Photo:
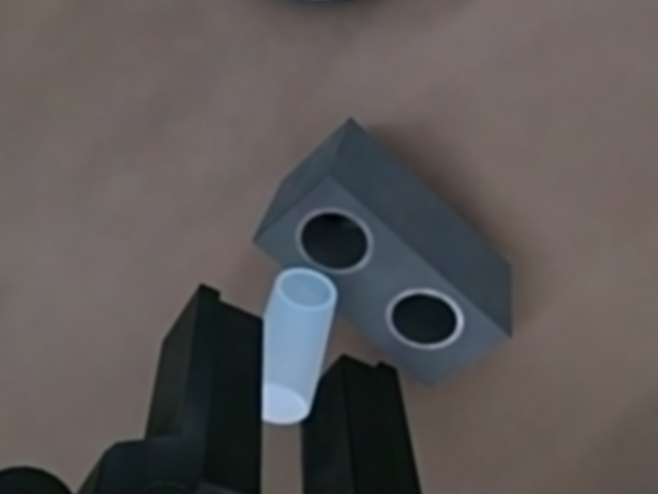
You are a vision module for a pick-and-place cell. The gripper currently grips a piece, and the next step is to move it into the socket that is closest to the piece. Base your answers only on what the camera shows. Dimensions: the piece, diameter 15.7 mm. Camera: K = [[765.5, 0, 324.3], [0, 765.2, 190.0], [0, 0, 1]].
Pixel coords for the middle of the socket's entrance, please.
[334, 241]
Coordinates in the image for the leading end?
[305, 290]
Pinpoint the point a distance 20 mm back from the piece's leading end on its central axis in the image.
[287, 356]
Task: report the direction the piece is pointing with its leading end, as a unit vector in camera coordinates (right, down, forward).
[0.19, -0.66, 0.73]
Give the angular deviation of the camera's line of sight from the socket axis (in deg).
36
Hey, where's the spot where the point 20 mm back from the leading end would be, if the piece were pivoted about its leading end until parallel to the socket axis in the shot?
[285, 345]
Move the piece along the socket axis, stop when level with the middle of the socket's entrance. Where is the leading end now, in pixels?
[317, 257]
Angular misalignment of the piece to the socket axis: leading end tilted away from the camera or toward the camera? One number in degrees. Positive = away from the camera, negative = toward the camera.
-10
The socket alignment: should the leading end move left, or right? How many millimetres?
2.8 mm right
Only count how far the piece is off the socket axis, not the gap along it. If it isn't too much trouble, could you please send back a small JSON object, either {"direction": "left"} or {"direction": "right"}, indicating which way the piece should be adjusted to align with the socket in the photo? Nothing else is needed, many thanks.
{"direction": "right"}
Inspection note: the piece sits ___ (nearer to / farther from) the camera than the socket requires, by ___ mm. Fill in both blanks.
Farther from, 6.6 mm
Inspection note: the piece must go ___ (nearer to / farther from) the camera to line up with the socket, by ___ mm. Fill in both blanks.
Nearer to, 6.6 mm
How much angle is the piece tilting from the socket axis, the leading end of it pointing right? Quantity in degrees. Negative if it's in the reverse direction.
-3
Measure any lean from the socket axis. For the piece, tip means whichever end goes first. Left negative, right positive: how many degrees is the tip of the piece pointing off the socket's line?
-3°
